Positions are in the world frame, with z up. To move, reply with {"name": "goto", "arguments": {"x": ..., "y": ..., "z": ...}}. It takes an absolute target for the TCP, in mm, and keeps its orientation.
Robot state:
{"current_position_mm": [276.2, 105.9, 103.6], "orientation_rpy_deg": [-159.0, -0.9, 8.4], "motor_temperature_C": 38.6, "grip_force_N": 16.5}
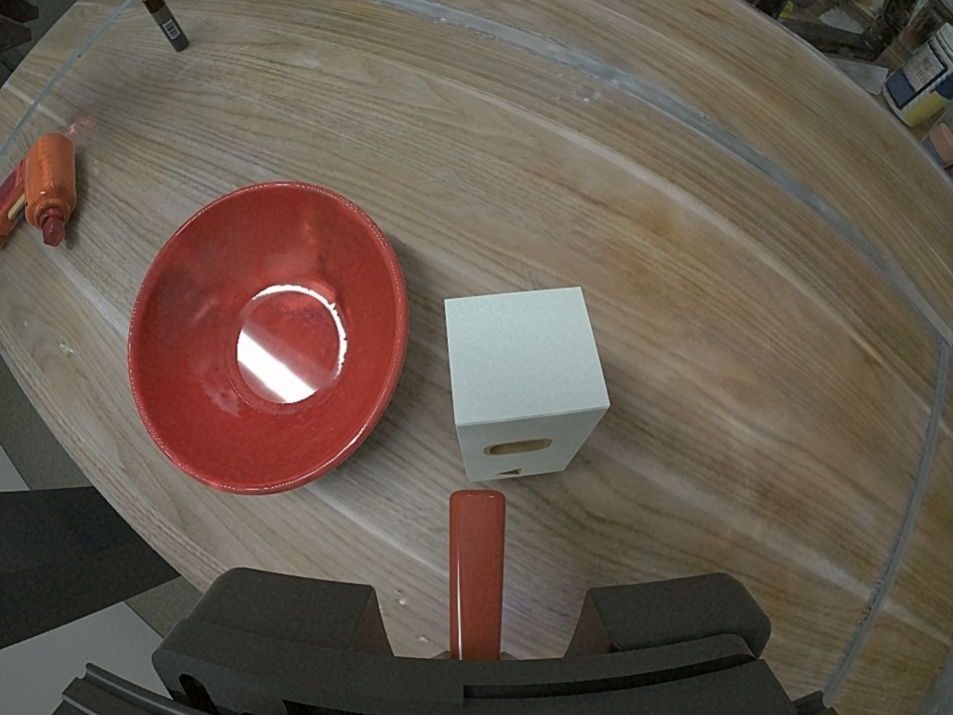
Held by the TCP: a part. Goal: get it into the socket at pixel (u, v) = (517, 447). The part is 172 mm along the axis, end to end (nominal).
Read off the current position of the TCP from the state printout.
[276.2, 105.9, 103.6]
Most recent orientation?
[-159.0, -0.9, 8.4]
